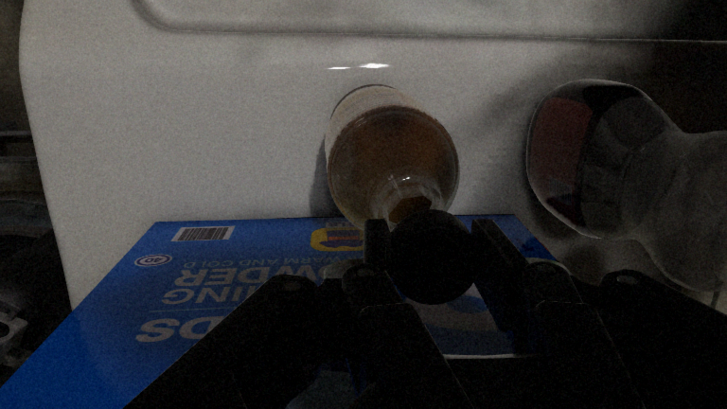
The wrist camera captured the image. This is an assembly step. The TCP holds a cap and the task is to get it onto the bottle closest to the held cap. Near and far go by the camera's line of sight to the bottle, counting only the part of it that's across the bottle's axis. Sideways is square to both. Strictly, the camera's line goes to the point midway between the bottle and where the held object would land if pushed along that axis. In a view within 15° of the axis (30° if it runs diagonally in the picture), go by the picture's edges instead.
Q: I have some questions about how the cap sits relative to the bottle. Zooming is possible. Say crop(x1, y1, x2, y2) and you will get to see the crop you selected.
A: crop(360, 160, 530, 330)
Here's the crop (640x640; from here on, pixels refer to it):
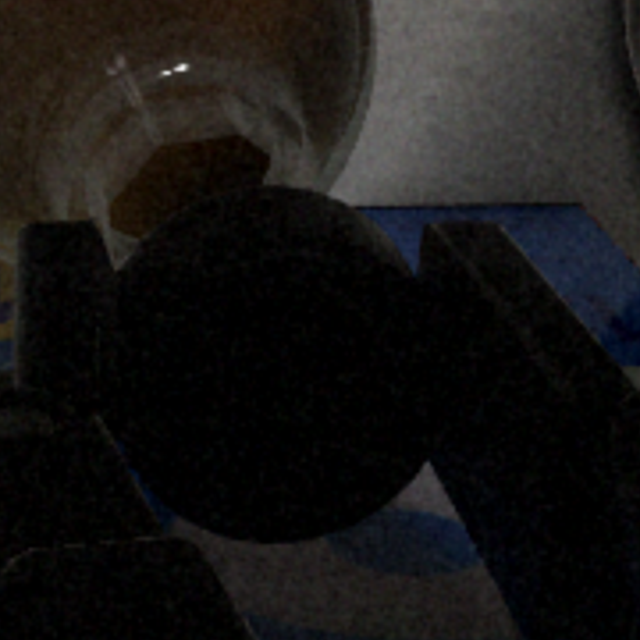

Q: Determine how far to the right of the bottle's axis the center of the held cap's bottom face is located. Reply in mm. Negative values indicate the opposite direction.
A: 0.3

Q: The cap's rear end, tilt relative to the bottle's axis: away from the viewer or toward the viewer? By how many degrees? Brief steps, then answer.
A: Leading end at x=259, y=337
10 mm back along its center line: x=280, y=384
If it were straight, that would be at x=281, y=386
The difference has a component of 2.7 px toward the viewer
At about 10.21 px/mm, that's 2.7 / 10.21 = 0.3 mm
Its rear end leans asin(0.3 / 10) = 2° that way, so its leading end points away from the viewer
So: Toward, 2°

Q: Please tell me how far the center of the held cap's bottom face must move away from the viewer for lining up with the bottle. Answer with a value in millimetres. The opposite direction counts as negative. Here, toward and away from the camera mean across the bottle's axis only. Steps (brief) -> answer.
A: Leading end at x=259, y=337, bottle at x=210, y=232
Gap along the axis ≈ 21.4 mm
Pushed straight on, it lands at x=220, y=249
Its miss has a component of 19.4 px away from the viewer
Scale that way ≈ 8.9 px/mm
Offset = 19.4 / 8.9 = 2.2 mm
So: -2.2
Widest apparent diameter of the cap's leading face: 327 px
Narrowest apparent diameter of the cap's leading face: 294 px
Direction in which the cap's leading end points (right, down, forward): [-0.05, -0.32, 0.95]
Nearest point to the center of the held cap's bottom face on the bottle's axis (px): x=248, y=319
